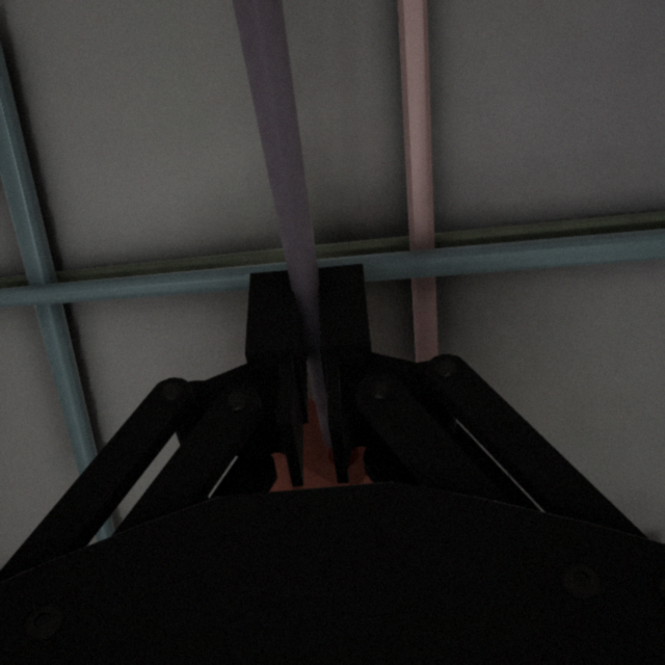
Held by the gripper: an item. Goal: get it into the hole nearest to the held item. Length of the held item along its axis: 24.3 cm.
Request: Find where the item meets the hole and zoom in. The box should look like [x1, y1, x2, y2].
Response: [270, 350, 420, 500]
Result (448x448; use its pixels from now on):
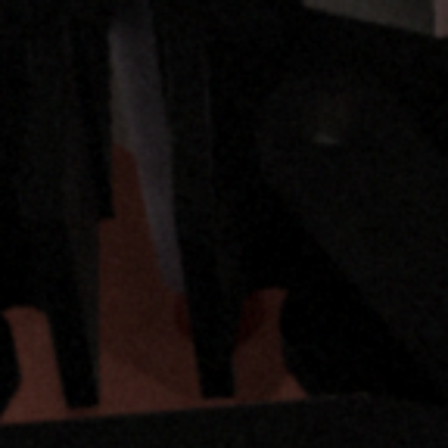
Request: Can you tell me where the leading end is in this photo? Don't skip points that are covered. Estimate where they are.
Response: (185, 280)
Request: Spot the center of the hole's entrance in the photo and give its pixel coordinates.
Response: (219, 309)
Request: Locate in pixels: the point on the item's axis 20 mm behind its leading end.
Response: (158, 117)
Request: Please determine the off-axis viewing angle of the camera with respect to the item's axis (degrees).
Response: 32 degrees
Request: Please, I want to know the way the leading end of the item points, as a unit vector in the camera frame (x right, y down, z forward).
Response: [0.09, 0.64, 0.76]
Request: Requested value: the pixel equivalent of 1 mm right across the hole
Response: 13.9
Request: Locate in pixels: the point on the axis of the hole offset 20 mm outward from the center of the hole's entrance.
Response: (200, 167)
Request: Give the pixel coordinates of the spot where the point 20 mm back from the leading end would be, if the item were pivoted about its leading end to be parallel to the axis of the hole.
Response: (163, 134)
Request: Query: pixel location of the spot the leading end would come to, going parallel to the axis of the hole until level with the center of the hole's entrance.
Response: (187, 289)
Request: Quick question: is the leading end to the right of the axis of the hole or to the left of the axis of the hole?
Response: left
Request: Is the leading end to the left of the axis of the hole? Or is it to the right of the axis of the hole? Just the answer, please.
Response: left
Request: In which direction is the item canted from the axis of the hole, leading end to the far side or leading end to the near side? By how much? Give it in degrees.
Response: near side, 4 degrees
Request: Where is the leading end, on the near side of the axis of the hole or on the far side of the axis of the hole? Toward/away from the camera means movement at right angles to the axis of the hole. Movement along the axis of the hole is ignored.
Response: far side
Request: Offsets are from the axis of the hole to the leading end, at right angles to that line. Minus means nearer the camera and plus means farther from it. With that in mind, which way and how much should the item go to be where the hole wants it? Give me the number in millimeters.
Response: -2 mm
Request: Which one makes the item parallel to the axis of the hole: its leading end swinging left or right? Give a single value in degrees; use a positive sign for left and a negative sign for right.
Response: 1
